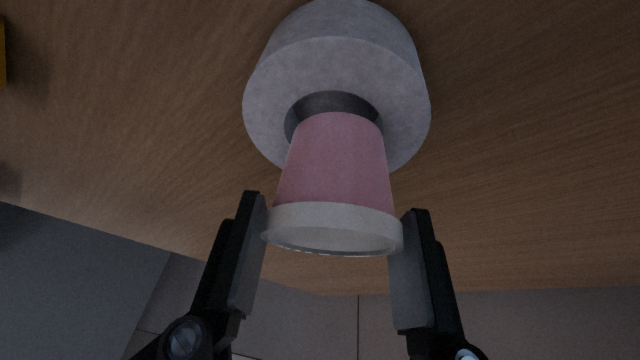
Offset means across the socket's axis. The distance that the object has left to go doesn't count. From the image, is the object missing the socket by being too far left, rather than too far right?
No

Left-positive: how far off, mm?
-2.7 mm

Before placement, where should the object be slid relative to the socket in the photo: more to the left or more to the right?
It should be slid more to the left.

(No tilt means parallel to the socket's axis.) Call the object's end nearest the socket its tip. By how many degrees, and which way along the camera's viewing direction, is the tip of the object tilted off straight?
9° toward the camera

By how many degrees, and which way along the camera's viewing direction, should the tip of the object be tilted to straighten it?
9° away from the camera

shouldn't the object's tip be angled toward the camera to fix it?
no
